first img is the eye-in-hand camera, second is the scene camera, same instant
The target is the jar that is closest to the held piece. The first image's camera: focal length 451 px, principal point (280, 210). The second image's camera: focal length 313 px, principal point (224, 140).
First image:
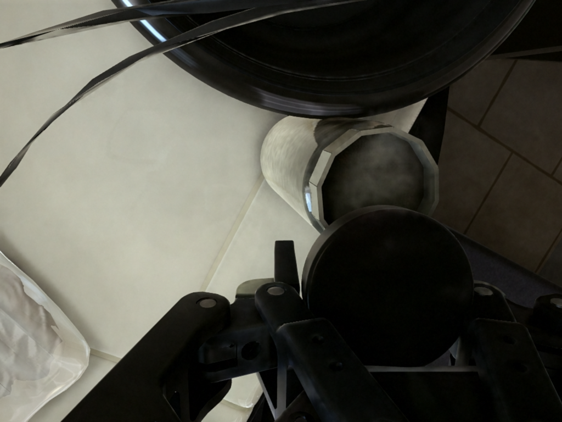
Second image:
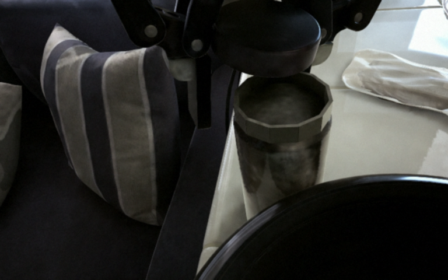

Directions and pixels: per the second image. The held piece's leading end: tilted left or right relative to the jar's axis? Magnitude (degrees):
11° left
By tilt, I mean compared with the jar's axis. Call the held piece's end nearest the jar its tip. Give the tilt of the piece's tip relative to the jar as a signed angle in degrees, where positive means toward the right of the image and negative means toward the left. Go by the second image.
-11°
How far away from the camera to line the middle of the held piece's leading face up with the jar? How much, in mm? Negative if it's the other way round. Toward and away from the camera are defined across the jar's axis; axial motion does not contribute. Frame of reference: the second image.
-23
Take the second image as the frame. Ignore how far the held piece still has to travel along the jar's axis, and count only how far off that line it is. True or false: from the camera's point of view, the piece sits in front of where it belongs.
False
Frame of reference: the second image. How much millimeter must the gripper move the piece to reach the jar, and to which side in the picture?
7 mm to the right
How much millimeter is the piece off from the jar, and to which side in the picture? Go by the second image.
7 mm to the left
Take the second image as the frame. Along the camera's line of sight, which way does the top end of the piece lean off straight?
Toward the camera
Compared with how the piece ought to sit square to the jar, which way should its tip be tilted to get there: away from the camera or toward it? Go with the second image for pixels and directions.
Toward it
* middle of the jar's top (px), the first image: (379, 193)
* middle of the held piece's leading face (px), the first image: (379, 283)
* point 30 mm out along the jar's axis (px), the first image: (435, 221)
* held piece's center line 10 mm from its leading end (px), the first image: (390, 294)
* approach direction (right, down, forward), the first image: [-0.21, -0.24, 0.95]
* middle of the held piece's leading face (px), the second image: (262, 46)
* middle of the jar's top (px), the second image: (281, 95)
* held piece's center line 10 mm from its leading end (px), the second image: (266, 24)
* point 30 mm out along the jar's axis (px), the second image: (281, 21)
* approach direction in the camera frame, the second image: [0.12, 0.71, 0.69]
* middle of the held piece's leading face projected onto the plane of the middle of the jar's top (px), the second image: (263, 65)
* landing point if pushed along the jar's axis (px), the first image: (366, 270)
